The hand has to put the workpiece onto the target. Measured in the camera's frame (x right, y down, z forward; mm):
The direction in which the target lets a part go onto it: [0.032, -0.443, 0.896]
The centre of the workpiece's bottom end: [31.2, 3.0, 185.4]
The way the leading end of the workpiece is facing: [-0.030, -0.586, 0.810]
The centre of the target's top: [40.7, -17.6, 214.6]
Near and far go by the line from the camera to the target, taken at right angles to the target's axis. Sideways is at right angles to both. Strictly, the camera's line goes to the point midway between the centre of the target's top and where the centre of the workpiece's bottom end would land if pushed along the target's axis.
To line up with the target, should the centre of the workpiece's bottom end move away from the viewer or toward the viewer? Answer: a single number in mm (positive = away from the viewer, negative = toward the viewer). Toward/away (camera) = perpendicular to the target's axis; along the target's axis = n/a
-2.3
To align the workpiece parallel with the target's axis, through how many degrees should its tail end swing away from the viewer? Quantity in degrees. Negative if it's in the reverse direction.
-10
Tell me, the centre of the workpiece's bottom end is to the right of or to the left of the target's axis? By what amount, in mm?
Left, 9.8 mm
